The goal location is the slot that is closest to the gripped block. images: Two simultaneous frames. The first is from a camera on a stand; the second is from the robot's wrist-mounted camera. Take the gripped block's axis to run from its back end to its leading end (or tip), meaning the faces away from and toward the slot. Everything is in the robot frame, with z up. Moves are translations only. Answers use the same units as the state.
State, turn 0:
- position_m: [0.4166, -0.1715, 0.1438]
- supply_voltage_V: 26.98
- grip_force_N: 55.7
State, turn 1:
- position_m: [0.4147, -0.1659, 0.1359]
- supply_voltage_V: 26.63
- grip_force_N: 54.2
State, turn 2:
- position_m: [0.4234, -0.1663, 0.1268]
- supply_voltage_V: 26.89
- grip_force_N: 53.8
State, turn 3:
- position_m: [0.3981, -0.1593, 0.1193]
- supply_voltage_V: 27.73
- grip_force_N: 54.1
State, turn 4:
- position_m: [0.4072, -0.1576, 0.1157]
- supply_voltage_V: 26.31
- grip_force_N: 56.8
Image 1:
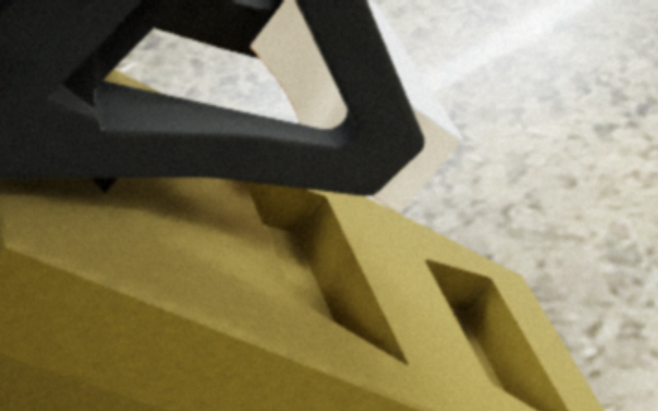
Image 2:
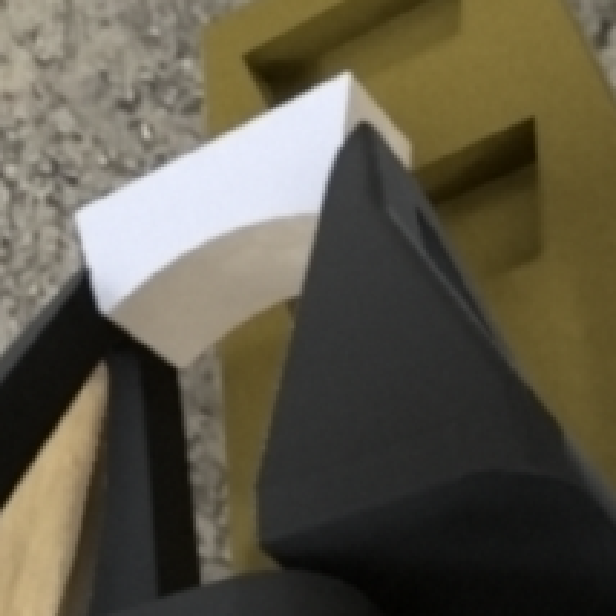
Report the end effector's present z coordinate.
0.1157 m
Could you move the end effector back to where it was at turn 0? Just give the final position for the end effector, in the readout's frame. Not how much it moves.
[0.4166, -0.1715, 0.1438]
